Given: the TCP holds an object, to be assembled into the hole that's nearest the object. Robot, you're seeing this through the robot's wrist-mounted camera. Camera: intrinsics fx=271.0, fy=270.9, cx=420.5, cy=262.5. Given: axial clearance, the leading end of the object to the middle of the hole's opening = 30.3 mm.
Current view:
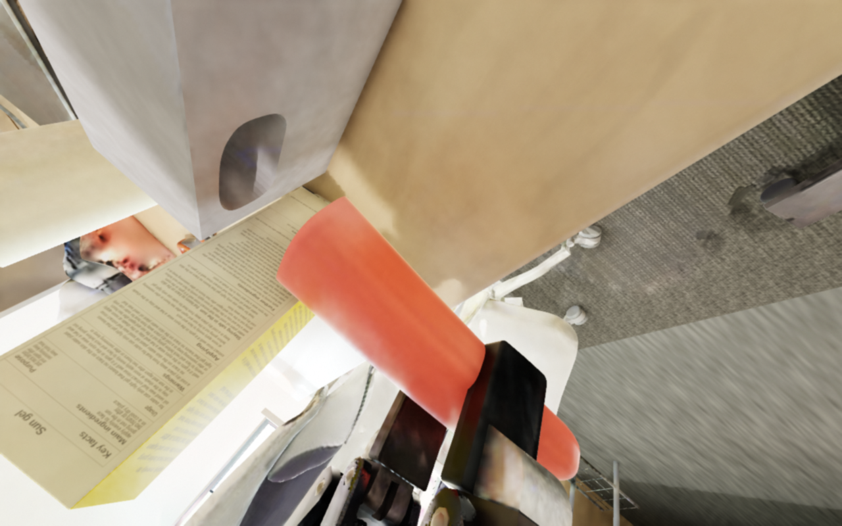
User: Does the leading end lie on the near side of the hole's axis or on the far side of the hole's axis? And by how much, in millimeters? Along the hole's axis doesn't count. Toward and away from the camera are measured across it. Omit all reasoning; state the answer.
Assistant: near side, 9 mm
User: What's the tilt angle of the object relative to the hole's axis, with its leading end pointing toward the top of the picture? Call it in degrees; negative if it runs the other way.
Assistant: 0
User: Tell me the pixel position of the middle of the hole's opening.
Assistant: x=251, y=168
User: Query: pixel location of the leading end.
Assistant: x=307, y=242
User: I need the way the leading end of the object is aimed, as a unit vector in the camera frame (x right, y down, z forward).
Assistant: [-0.70, -0.70, -0.15]
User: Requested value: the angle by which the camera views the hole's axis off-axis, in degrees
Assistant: 64 degrees
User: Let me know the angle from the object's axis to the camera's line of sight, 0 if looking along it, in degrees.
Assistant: 80 degrees
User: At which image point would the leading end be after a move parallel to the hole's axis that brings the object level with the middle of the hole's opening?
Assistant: x=228, y=167
